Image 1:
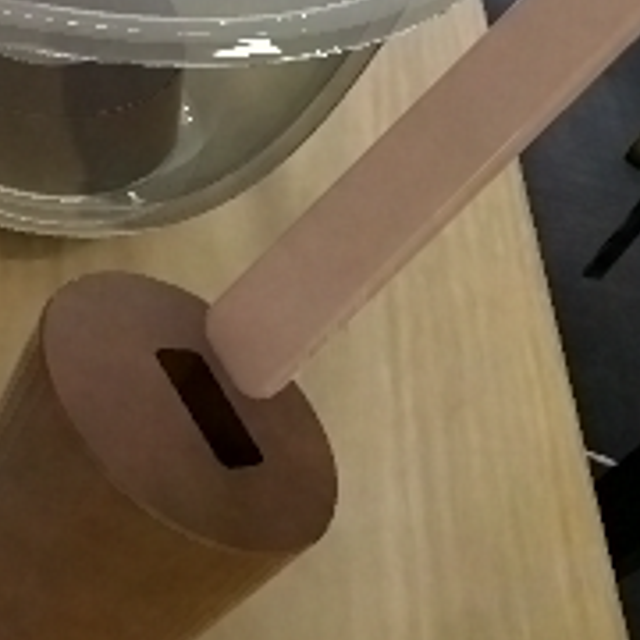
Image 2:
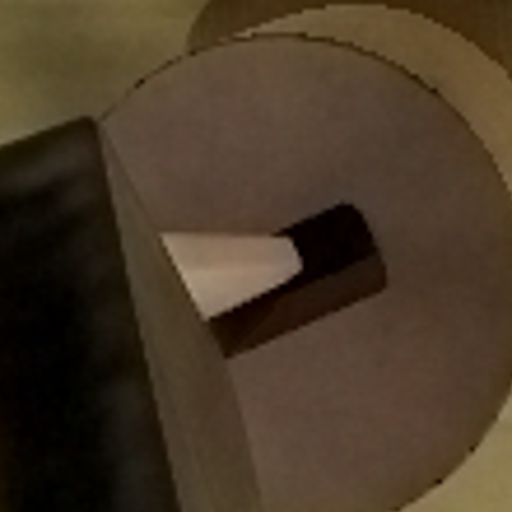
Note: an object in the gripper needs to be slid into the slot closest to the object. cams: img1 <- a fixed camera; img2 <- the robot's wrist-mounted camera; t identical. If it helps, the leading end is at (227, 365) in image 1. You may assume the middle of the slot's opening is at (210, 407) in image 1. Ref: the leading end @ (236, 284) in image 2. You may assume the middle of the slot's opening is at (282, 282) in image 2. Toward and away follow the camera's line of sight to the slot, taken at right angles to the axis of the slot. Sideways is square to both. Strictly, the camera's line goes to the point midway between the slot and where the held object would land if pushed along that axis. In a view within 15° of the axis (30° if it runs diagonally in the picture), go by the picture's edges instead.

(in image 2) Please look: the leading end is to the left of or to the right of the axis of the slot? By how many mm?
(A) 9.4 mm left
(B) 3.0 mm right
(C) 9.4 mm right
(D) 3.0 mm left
D

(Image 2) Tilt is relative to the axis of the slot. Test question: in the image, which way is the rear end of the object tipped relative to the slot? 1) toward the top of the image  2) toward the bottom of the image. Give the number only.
1

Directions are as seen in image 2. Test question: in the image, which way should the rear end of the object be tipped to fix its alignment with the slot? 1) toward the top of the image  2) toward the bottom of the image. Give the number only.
2

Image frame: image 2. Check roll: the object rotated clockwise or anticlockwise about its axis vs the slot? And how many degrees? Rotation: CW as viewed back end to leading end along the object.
Anticlockwise, 2°

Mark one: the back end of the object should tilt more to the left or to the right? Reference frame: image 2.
right

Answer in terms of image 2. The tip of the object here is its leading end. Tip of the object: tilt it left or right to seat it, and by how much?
Left by 3°
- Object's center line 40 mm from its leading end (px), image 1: (554, 41)
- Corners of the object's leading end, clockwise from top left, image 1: (194, 323), (210, 327), (259, 406), (244, 405)
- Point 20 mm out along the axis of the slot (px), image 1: (324, 269)
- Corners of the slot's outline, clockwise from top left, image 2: (171, 279), (354, 197), (394, 286), (210, 367)
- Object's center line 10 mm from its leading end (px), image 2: (205, 283)
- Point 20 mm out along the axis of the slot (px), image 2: (236, 328)
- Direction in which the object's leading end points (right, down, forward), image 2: [0.24, 0.25, 0.94]
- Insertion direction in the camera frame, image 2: [0.20, 0.09, 0.98]
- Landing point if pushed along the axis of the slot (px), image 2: (245, 276)
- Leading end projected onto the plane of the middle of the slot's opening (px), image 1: (209, 388)
